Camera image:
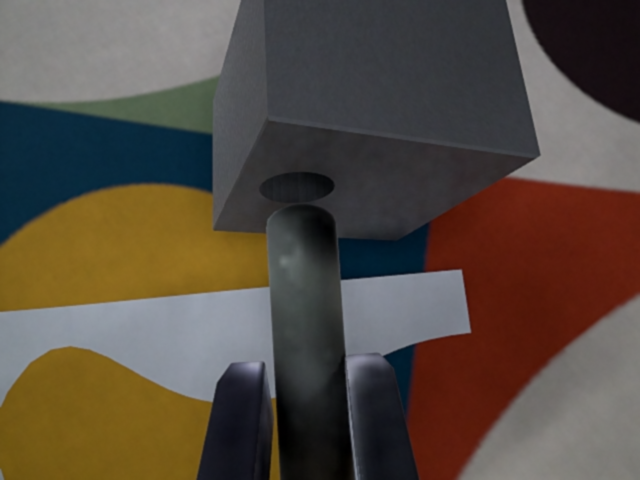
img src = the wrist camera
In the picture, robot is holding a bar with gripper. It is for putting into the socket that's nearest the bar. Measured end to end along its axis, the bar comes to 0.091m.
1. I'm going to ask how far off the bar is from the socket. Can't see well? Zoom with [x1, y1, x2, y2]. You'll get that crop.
[130, 130, 480, 480]
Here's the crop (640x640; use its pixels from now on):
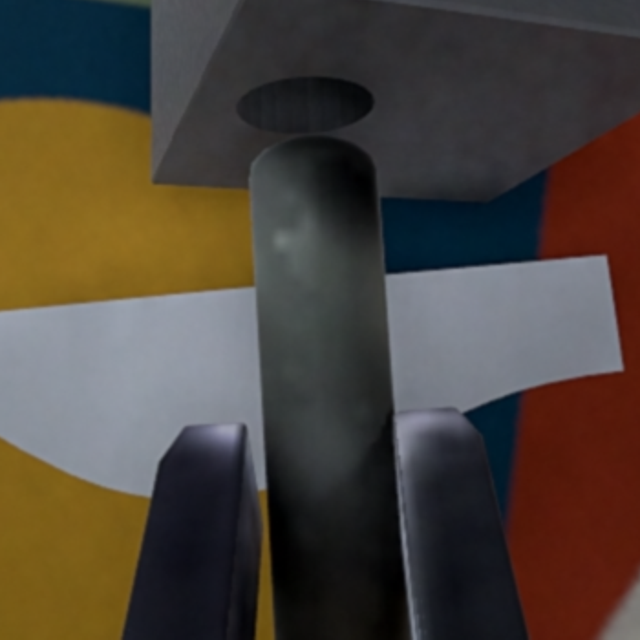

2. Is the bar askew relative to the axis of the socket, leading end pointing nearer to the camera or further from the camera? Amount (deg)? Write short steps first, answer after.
If it were straight, the bar would be seen about 69° from end-on
It's seen about 79° from end-on
Its back end leans 79 - 69 = 10° further from the camera, so its leading end points nearer to the camera
Answer: nearer, 10 degrees

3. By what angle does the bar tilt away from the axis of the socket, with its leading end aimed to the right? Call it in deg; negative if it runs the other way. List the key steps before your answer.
Leading end at (310, 136)
50 mm back along its center line: (337, 565)
If it were straight, that would be at (335, 583)
The difference has a component of 3.6 px to the right
At about 9.14 px/mm, that's 3.6 / 9.14 = 0.4 mm
Its back end leans asin(0.4 / 50) = 0° that way
Answer: 0

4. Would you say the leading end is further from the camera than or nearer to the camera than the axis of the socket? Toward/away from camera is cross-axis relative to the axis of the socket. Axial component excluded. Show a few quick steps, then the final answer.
Leading end at (310, 136), socket at (305, 107)
Gap along the axis ≈ 3.1 mm
Pushed straight in, it lands at (309, 113)
Its miss has a component of 5.8 px further from the camera
Scale that way ≈ 3.26 px/mm
Offset = 5.8 / 3.26 = 1.8 mm
Answer: further
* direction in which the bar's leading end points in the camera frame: [-0.07, -0.99, 0.11]
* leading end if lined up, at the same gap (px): (306, 131)
